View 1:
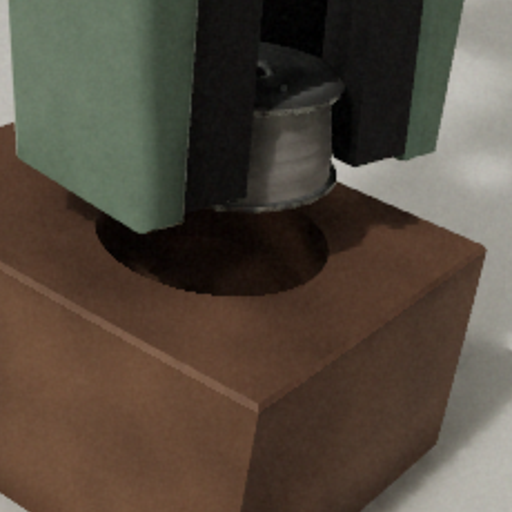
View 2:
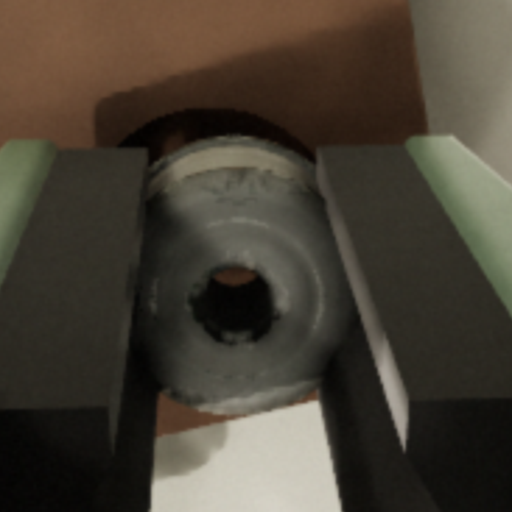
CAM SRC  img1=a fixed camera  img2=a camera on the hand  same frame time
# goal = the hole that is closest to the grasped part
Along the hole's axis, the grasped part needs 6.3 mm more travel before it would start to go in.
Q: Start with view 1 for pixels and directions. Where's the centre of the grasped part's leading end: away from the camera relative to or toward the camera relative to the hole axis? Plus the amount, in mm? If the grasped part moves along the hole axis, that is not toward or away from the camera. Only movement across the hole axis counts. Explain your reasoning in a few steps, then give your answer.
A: View 1: leading end at [229, 174], hole at [212, 234]
View 2: leading end at [234, 254], hole at [212, 234]
Let g be the gap along the axis, d the offset away from view 1's camera, and s the offset to the right in view 1
s ≈ 0.8 mm
In view 1 it looks 6.4 mm out along the axis: 0.88 g + 0.48 d = 6.4
In view 2 it looks 1.8 mm out along the axis: 0.39 g - 0.65 d + 0.65 s = 1.8
Solving: g = 6.3 mm, d = 1.8 mm
Answer: Away, 1.8 mm
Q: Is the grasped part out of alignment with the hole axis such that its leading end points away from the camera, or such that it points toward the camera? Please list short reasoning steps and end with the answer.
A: If it were straight, the grasped part would be seen about 64° from end-on
It's seen about 67° from end-on
Its rear end leans 67 - 64 = 3° away from the camera, so its leading end points toward the camera
Answer: Toward
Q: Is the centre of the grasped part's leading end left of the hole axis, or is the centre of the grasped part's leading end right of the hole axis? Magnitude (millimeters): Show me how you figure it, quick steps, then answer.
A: Leading end at [229, 174], hole at [212, 234]
Gap along the axis ≈ 6.3 mm
Pushed straight in, it lands at [221, 227]
Its miss has a component of 8.1 px right
Scale that way ≈ 9.52 px/mm
Offset = 8.1 / 9.52 = 0.9 mm
Answer: Right, 0.9 mm
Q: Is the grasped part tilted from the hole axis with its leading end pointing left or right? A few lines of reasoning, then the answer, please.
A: Leading end at [229, 174]
10 mm back along its center line: [237, 83]
If it were straight, that would be at [243, 86]
The difference has a component of 6.4 px left
At about 9.9 px/mm, that's 6.4 / 9.9 = 0.6 mm
Its rear end leans asin(0.6 / 10) = 3° that way, so its leading end points right
Answer: Right
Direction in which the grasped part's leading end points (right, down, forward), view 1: [-0.09, 0.94, 0.34]
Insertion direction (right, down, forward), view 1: [-0.15, 0.91, 0.39]
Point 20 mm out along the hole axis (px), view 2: [217, 332]
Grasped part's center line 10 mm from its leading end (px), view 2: [237, 294]
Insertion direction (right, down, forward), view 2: [-0.07, -0.58, 0.81]
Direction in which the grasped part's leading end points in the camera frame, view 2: [-0.06, -0.51, 0.86]
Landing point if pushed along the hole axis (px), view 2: [231, 227]
